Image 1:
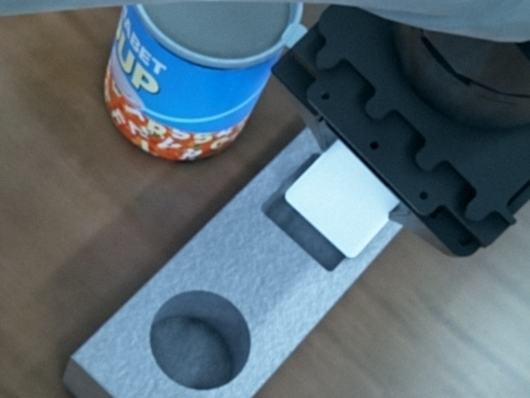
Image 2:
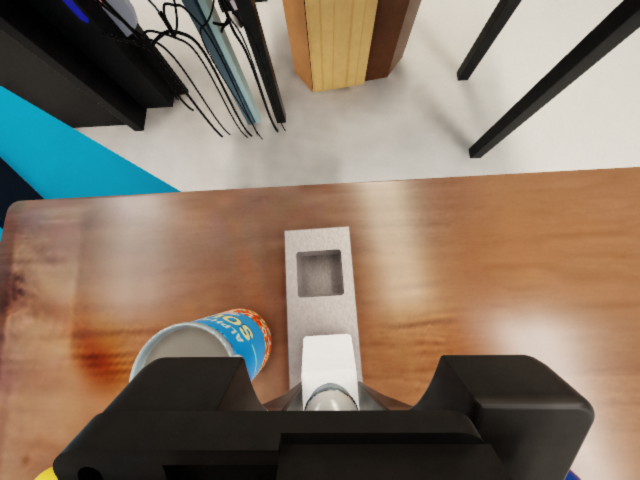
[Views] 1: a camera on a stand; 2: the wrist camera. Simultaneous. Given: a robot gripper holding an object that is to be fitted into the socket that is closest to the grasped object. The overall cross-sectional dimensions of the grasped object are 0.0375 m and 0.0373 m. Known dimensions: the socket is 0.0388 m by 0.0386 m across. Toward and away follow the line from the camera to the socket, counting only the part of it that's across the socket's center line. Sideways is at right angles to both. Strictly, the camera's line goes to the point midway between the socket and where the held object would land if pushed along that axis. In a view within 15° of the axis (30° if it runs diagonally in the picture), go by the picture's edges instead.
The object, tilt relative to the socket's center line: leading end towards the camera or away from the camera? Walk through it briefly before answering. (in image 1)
If it were straight, the object would be seen about 32° from end-on
It's seen about 27° from end-on
Its tail end leans 32 - 27 = 5° towards the camera, so its leading end points away from the camera
Final answer: away

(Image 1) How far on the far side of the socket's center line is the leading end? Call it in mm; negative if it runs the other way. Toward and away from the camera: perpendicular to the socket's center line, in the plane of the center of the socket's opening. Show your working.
Image 1: leading end at x=344, y=198, socket at x=323, y=210
Image 2: leading end at x=328, y=359, socket at x=325, y=370
Let g be the gap along the axis, d the offset away from image 1's camera, and s the offset to the right in image 1
s ≈ 3.8 mm
In image 1 it looks 9.2 mm out along the axis: 0.5 g + 0.86 d - 0.01 s = 9.2
In image 2 it looks -7.7 mm out along the axis: 0.35 g - 0.92 d - 0.2 s = -7.7
Solving: g = 3.3 mm, d = 8.8 mm
Final answer: +8.8

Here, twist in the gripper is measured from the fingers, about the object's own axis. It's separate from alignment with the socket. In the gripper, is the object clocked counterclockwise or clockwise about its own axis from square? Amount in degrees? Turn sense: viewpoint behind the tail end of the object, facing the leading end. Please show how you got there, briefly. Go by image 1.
Across its leading end, its midline runs from x=310, y=167 to x=378, y=230
Square in the fingers, that would run from x=312, y=166 to x=376, y=231
So it's rolled about 3° counterclockwise
Final answer: counterclockwise, 3°
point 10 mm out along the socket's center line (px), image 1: x=330, y=200
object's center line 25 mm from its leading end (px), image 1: x=364, y=176
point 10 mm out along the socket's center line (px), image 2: x=325, y=375
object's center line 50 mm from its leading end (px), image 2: x=330, y=397
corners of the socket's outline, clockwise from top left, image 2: x=299, y=345, x=348, y=343, x=352, y=396, x=302, y=398
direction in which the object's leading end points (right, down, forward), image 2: [0.02, 0.11, 0.99]
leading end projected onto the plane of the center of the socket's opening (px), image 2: x=328, y=357
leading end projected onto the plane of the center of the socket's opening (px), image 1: x=342, y=202
